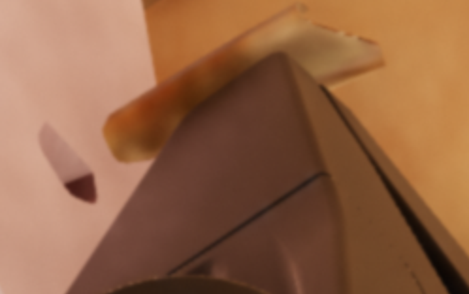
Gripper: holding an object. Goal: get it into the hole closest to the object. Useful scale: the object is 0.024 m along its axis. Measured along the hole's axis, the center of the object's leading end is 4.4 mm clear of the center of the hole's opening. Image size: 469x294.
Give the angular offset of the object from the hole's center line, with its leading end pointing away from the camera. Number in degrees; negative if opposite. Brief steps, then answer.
If it were straight, the object would be seen about 65° from end-on
It's seen about 71° from end-on
Its rear end leans 71 - 65 = 6° away from the camera, so its leading end points toward the camera
Final answer: -6
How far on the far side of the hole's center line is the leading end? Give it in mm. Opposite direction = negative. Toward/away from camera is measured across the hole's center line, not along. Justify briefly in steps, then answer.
Leading end at (109, 141), hole at (68, 167)
Gap along the axis ≈ 4.4 mm
Pushed straight in, it lands at (64, 159)
Its miss has a component of 0.6 px toward the camera
Scale that way ≈ 5.36 px/mm
Offset = 0.6 / 5.36 = 0.1 mm
Final answer: -0.1
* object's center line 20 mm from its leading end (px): (329, 49)
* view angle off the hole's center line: 64°
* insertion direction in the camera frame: [-0.87, 0.39, 0.29]
